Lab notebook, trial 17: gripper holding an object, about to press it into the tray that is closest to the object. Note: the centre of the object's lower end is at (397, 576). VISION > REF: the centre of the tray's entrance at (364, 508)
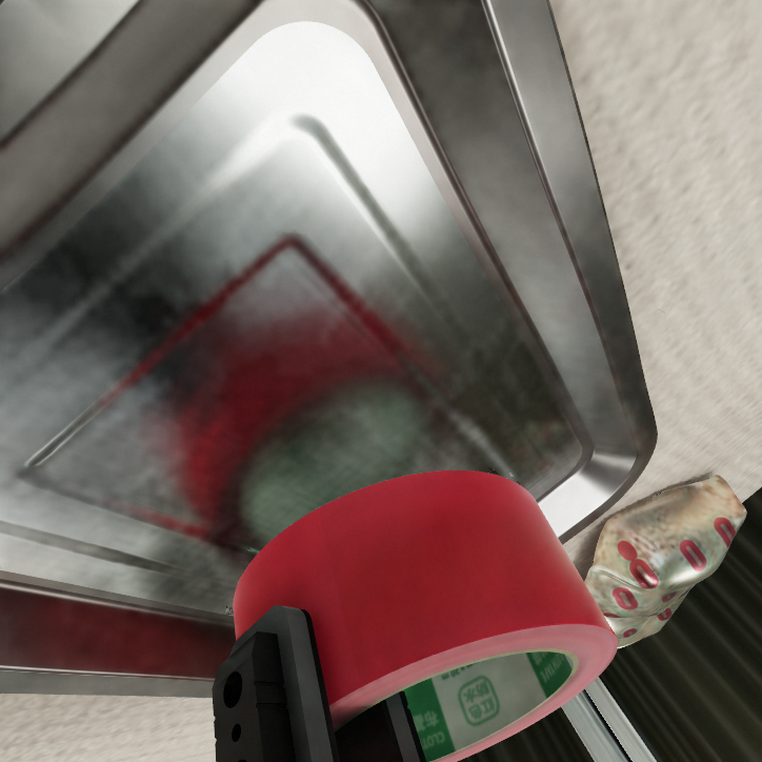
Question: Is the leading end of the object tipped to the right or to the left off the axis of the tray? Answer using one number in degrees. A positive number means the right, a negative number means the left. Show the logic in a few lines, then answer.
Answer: Leading end at (397, 576)
30 mm back along its center line: (428, 670)
If it were straight, that would be at (443, 664)
The difference has a component of 15.8 px to the left
At about 3.58 px/mm, that's 15.8 / 3.58 = 4.4 mm
Its back end leans asin(4.4 / 30) = 8° that way, so its leading end points to the right
So: 8
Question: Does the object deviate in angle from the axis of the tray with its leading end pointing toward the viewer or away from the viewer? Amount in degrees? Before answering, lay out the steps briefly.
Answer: Leading end at (397, 576)
30 mm back along its center line: (428, 670)
If it were straight, that would be at (443, 664)
The difference has a component of 1.9 px toward the viewer
At about 1.02 px/mm, that's 1.9 / 1.02 = 1.9 mm
Its back end leans asin(1.9 / 30) = 4° that way, so its leading end points away from the viewer
So: 4 degrees away
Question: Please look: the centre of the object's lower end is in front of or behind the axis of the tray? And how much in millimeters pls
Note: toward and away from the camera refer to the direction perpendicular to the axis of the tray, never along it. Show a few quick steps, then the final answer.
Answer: Leading end at (397, 576), tray at (364, 508)
Gap along the axis ≈ 10.7 mm
Pushed straight in, it lands at (383, 549)
Its miss has a component of 44.9 px away from the viewer
Scale that way ≈ 1.59 px/mm
Offset = 44.9 / 1.59 = 28.2 mm
So: 28.2 mm behind
